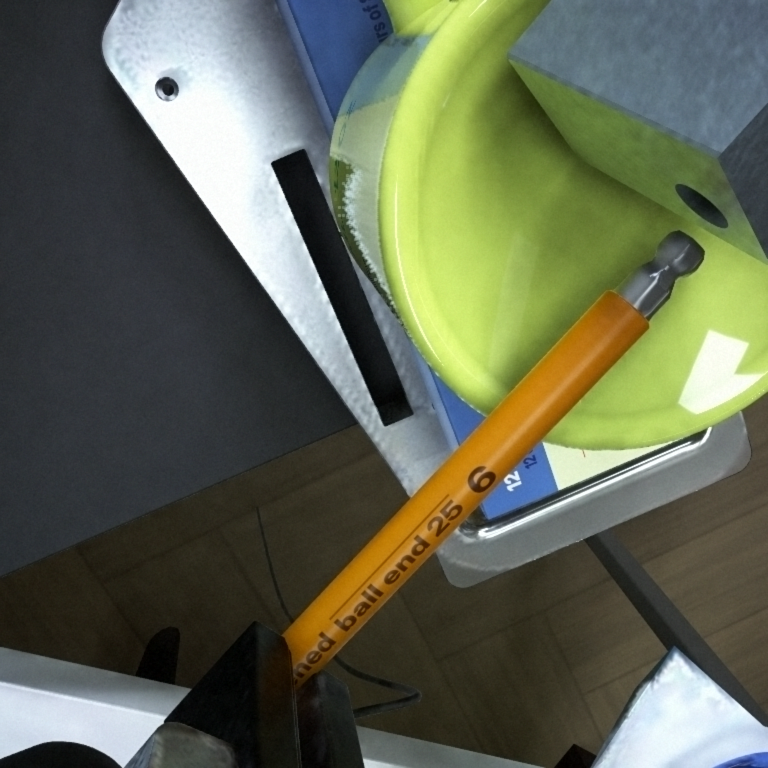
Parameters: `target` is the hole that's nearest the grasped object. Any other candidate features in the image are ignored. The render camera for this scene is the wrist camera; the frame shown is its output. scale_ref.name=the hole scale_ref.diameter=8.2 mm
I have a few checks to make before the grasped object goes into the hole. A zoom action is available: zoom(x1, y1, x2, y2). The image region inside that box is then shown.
zoom(518, 140, 768, 390)
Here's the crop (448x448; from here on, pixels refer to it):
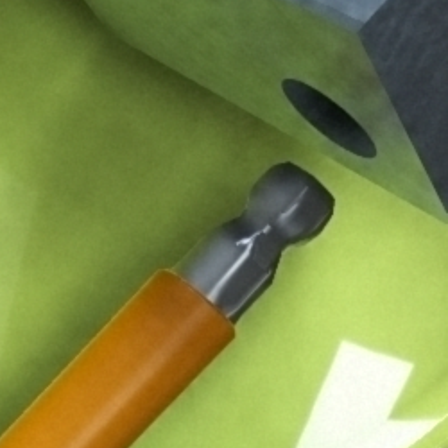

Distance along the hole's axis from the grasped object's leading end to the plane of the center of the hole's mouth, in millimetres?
2.4 mm

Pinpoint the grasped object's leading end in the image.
(311,182)

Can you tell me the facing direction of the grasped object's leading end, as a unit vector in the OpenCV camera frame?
[0.67, -0.73, -0.15]

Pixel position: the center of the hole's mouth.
(328,118)

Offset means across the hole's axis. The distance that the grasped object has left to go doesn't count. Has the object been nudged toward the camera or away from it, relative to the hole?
Away from it

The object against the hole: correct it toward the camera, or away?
toward the camera

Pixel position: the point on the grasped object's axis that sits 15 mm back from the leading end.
(167,333)

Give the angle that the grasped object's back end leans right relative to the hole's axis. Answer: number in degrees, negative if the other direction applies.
-0.9

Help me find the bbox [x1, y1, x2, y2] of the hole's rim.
[281, 78, 376, 158]

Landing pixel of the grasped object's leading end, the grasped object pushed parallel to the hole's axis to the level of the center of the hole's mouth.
(335,157)

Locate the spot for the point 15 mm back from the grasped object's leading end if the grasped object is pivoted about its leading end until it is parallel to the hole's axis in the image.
(170,335)
